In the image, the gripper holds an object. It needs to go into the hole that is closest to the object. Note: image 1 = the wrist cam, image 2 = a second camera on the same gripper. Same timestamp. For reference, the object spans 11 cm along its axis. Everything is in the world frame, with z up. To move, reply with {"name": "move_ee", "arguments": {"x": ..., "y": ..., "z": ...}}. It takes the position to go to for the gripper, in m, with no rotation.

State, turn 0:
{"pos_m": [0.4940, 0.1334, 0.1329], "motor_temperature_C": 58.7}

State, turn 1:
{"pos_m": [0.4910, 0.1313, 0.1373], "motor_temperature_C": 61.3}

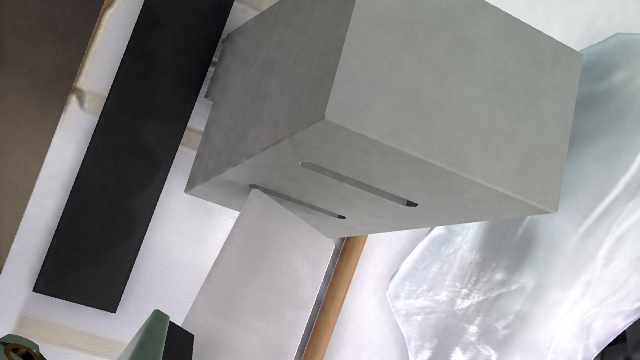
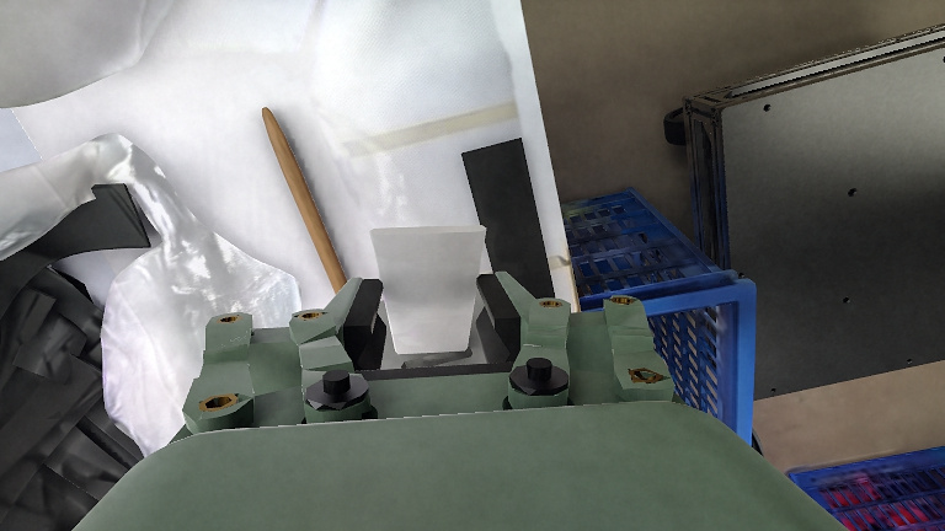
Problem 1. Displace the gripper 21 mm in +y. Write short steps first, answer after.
Now at [0.4910, 0.1313, 0.1373]
Move by [0.0000, 0.0210, 0.0000]
x: 0.4910 + 0.0000 = 0.4910
y: 0.1313 + 0.0210 = 0.1523
z: 0.1373 + 0.0000 = 0.1373
Final answer: {"name": "move_ee", "arguments": {"x": 0.4910, "y": 0.1523, "z": 0.1373}}
